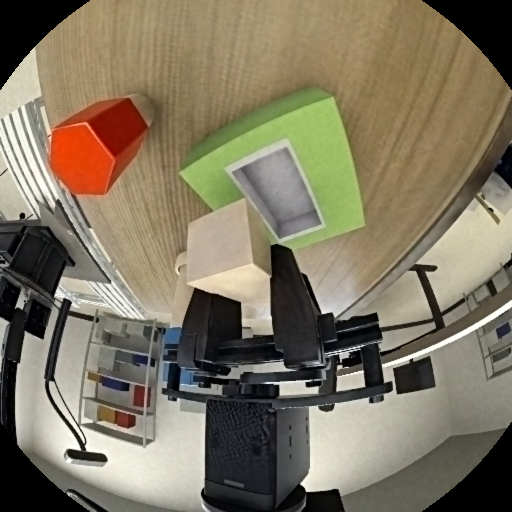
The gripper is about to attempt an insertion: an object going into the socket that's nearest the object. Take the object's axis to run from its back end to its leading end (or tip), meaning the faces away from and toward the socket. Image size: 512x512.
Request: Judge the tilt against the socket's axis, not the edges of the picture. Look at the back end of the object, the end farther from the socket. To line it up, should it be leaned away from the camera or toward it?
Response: Toward it

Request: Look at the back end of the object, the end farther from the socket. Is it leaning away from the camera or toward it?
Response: Away

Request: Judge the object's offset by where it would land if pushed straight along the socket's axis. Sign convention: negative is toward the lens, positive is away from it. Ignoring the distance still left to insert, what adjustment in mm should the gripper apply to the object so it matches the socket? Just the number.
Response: 3

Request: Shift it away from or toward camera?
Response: Away

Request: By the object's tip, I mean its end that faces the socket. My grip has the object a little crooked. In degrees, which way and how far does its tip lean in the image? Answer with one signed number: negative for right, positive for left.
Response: 3.8°

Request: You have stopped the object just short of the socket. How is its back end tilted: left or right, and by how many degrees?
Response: Right, 3.8°

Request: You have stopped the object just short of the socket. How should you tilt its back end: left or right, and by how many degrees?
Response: Left, 3.8°

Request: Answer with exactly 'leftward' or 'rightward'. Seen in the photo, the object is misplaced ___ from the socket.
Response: leftward

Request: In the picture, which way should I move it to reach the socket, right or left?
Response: right

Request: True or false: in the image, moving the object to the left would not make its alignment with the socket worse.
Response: False
